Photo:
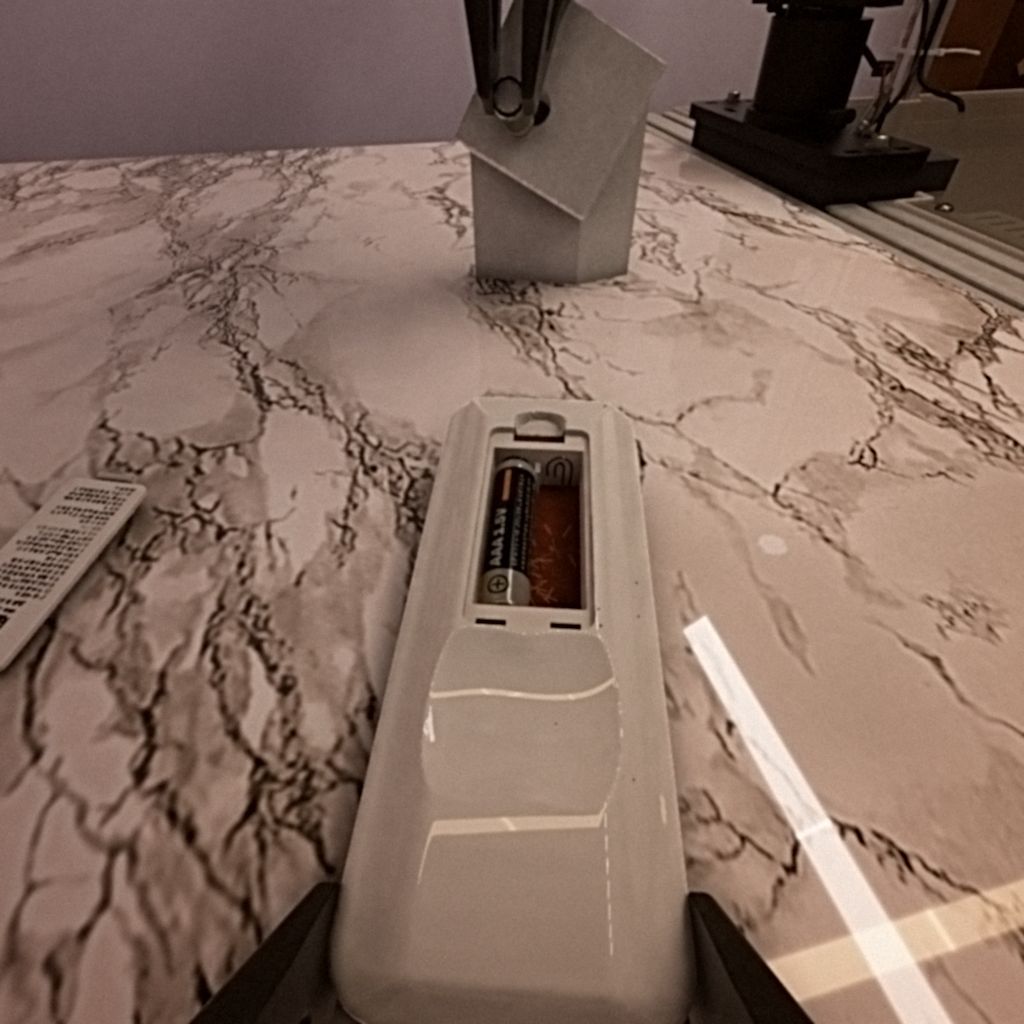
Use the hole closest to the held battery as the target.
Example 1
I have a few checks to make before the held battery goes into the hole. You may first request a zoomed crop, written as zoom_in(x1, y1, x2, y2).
zoom_in(440, 60, 580, 200)
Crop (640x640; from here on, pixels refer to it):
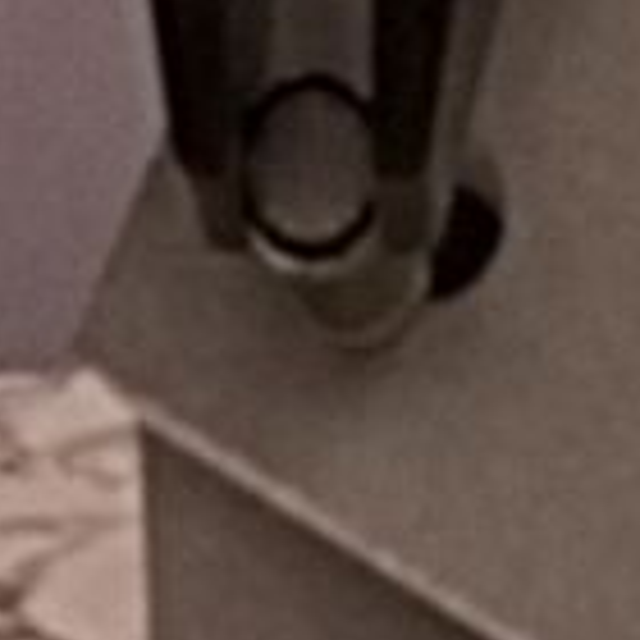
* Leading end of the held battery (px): (364, 280)
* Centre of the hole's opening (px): (428, 209)
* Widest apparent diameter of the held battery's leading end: 156 px
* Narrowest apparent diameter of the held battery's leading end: 130 px
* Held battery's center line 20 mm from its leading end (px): (341, 231)
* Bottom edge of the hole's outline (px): (427, 302)
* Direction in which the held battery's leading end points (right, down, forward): [0.09, -0.42, 0.90]
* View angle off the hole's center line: 9°
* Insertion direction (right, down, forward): [0.07, -0.43, 0.90]
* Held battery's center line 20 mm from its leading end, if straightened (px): (348, 233)
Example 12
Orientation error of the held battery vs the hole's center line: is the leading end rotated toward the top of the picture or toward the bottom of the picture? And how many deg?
0°
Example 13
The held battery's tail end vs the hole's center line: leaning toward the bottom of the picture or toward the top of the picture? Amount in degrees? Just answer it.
0°
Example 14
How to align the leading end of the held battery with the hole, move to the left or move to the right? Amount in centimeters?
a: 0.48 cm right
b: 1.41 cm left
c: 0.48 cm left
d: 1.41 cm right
a
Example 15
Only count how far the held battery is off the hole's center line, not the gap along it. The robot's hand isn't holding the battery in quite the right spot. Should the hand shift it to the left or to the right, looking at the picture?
It should shift it to the right.
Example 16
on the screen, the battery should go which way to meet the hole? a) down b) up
b
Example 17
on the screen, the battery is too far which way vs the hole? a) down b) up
a
